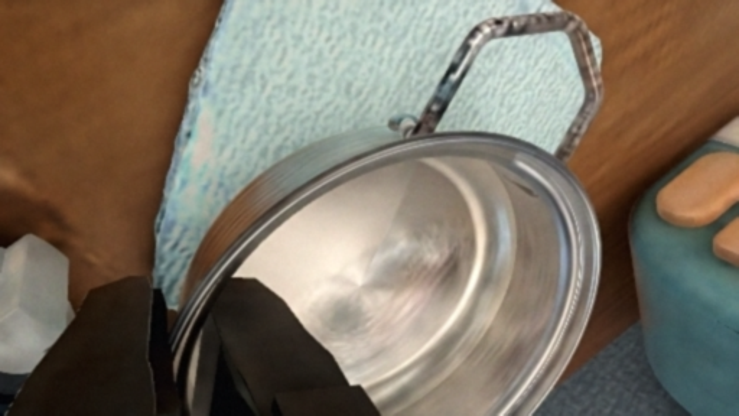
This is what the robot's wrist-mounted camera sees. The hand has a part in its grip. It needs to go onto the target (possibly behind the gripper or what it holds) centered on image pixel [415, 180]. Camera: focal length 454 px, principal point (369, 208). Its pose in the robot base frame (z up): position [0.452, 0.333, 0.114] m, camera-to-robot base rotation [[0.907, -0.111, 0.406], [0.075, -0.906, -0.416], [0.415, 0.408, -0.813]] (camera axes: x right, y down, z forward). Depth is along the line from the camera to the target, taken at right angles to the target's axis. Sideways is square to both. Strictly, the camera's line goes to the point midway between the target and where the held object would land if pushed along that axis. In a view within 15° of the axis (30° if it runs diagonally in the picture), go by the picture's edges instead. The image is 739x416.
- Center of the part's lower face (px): (358, 284)
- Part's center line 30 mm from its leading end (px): (414, 362)
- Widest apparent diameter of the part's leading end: 319 px
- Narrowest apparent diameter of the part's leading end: 239 px
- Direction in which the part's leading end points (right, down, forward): [-0.41, -0.42, 0.81]
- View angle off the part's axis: 42°
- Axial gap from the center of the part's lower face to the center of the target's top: 15.9 mm
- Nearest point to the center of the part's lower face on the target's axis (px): (445, 201)
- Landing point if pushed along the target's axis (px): (337, 255)
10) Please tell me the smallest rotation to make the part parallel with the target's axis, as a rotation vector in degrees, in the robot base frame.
[-1, 0, 0]
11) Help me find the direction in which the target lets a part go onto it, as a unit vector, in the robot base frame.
[0.00, 0.00, -1.00]
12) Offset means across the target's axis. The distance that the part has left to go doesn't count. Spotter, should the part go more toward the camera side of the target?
No
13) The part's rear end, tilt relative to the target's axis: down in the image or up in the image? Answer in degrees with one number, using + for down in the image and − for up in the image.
0
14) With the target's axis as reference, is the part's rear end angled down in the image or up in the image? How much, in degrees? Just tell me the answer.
0°
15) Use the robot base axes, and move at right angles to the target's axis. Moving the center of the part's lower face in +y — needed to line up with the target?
Yes
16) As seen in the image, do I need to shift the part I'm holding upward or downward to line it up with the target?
upward
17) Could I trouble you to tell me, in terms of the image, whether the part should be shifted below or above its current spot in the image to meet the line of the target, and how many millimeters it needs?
Above, 32.1 mm
